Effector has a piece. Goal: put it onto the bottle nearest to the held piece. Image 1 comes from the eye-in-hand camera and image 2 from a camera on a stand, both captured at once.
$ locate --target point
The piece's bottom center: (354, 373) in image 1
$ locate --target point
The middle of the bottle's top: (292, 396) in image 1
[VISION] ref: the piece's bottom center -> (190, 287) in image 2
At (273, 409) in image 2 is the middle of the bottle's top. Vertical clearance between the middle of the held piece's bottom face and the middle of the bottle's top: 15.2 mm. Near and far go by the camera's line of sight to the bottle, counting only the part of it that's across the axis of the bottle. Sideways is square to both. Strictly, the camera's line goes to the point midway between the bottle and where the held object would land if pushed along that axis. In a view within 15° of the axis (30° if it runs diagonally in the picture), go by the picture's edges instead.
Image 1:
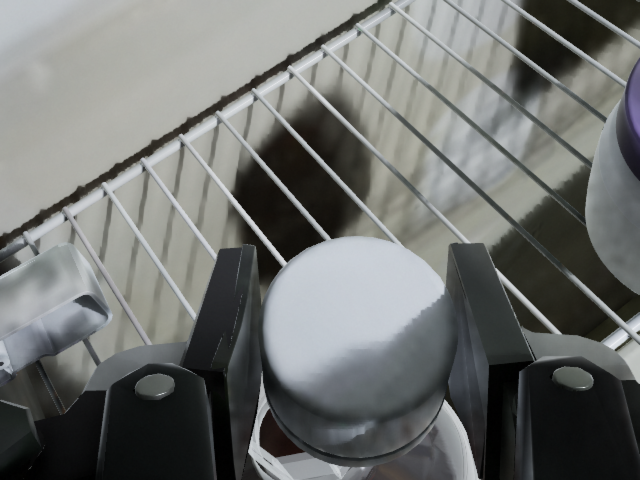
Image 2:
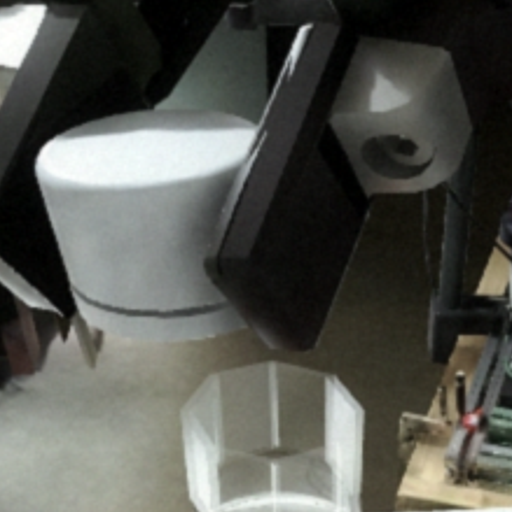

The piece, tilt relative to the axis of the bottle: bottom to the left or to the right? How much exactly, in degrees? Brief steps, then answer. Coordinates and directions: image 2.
Bottom at (190, 287)
20 mm back along its center line: (160, 147)
If it were straight, that would be at (177, 150)
The difference has a component of 17.3 px to the left
At about 8.04 px/mm, that's 17.3 / 8.04 = 2.2 mm
Its tail end leans asin(2.2 / 20) = 6° that way, so its bottom points to the right
Answer: right, 6°
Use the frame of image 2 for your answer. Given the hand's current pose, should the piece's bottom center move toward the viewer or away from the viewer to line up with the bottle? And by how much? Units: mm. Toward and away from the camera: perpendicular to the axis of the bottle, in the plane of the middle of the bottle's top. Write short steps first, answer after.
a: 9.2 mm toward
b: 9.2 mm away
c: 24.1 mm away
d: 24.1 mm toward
Image 2: bottom at (190, 287), bottle at (273, 409)
Image 1: bottom at (354, 373), bottle at (292, 396)
Let g be the gap along the axis, d the offset away from image 2's camera, and s the offset to the right in image 2
s ≈ -10.6 mm
In image 2 it looks 17.5 mm out along the axis: 0.82 g + 0.58 d + 0.02 s = 17.5
In image 1 it looks -2.2 mm out along the axis: 0.38 g - 0.92 d - 0.05 s = -2.2
Solving: g = 15.1 mm, d = 9.2 mm
Answer: a
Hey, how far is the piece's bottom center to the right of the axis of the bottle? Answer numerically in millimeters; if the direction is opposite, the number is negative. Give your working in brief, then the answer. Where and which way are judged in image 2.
Bottom at (190, 287), bottle at (273, 409)
Gap along the axis ≈ 15.2 mm
Pushed straight on, it lands at (199, 376)
Its miss has a component of 72.2 px to the left
Scale that way ≈ 6.82 px/mm
Offset = 72.2 / 6.82 = 10.6 mm
Answer: -10.6
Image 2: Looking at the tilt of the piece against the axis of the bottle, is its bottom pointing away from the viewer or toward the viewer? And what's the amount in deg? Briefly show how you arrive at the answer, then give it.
If it were straight, the piece would be seen about 61° from end-on
It's seen about 65° from end-on
Its tail end leans 65 - 61 = 4° away from the viewer, so its bottom points toward the viewer
Answer: toward, 4°
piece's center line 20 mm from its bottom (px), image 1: (353, 322)
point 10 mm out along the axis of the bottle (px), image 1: (281, 378)
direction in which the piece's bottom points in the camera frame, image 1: [0.05, 0.53, 0.85]
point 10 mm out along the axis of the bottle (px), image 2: (271, 352)
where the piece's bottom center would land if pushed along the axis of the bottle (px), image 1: (365, 403)
